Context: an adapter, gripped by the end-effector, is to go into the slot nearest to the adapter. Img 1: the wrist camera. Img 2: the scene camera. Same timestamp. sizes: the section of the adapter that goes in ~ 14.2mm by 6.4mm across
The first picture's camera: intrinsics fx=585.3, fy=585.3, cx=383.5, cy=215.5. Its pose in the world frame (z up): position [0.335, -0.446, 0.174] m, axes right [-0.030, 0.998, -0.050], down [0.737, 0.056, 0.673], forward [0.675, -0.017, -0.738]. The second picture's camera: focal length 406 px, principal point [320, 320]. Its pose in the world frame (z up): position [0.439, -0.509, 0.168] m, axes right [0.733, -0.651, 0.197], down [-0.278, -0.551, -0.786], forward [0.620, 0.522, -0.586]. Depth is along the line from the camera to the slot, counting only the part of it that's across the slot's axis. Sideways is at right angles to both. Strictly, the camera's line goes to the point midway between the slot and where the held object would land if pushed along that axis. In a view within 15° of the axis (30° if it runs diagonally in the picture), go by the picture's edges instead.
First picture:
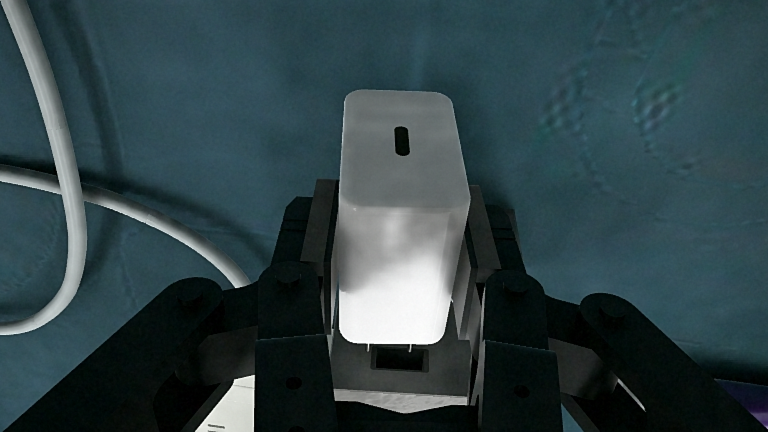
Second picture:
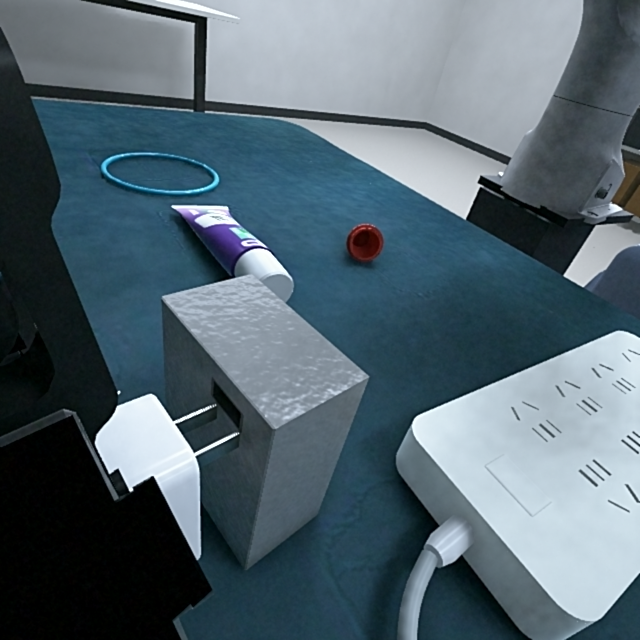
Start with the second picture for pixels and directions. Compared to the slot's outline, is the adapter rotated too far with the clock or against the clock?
against
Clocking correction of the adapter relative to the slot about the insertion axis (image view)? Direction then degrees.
CW 4 deg
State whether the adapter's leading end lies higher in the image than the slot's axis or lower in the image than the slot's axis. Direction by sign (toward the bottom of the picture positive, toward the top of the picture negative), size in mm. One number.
5.4
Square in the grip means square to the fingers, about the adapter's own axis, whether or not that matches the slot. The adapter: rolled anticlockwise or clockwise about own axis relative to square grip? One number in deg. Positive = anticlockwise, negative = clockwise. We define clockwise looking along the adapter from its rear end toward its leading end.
2
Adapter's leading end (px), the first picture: [388, 344]
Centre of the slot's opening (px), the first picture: [399, 359]
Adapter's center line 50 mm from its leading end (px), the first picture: [399, 225]
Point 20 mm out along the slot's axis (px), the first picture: [403, 318]
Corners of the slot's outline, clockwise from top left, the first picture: [376, 347], [424, 350], [424, 370], [374, 367]
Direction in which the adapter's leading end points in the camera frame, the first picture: [-0.05, 0.74, 0.67]
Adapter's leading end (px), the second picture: [227, 424]
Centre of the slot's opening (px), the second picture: [226, 404]
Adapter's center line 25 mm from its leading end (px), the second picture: [141, 465]
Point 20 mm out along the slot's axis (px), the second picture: [160, 435]
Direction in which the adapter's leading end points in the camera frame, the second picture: [0.75, -0.27, 0.61]
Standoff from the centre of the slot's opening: 1.6 mm
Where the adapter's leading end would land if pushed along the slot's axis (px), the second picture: [232, 421]
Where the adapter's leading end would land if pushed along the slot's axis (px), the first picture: [388, 347]
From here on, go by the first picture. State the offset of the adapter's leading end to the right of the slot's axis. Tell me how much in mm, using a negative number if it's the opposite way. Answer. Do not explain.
-3.8
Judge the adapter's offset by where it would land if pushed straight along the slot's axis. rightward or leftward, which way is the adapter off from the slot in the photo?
leftward
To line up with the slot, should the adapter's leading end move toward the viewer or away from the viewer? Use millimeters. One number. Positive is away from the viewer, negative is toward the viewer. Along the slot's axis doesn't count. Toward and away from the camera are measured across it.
-4.0
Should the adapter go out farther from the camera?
No
